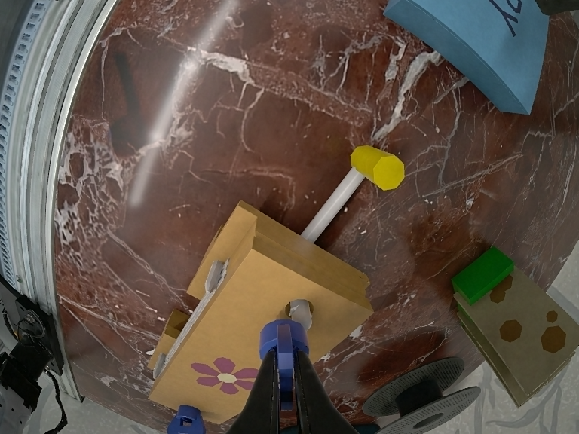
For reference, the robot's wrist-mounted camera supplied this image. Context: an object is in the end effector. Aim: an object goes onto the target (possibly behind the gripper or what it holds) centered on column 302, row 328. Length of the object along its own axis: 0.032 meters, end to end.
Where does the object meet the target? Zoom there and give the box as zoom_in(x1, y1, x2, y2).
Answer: zoom_in(240, 290, 350, 400)
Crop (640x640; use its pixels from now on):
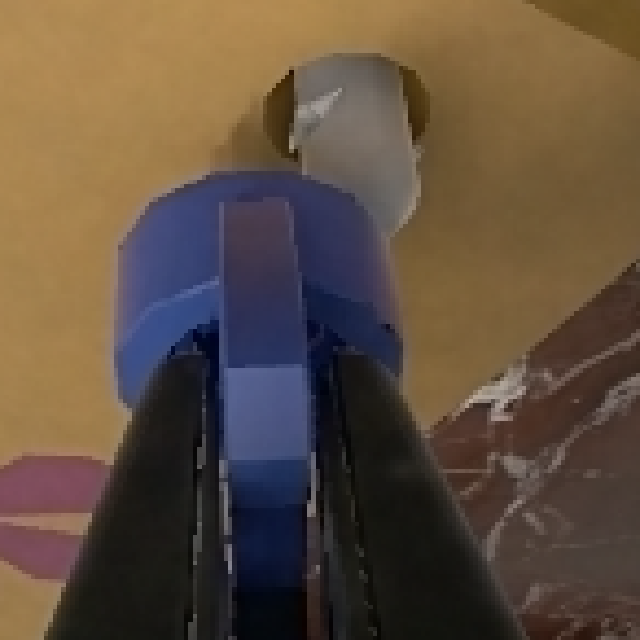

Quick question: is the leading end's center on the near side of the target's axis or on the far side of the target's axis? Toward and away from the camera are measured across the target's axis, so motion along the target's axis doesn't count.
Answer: far side

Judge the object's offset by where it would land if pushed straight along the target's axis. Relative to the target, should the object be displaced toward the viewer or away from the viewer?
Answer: Toward the viewer

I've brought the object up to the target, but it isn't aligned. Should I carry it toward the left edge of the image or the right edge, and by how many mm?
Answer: The right edge, 9.1 mm

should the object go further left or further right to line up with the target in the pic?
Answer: further right

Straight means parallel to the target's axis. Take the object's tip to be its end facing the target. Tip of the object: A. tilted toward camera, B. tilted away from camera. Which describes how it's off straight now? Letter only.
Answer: B

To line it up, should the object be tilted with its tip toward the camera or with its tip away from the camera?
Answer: Tilt it 5° with its tip toward the camera.
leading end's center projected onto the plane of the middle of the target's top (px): [253, 253]
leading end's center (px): [254, 263]

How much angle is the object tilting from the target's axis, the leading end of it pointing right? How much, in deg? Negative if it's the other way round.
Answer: 0
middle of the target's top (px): [366, 226]
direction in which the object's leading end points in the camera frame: [-0.05, -0.30, 0.95]
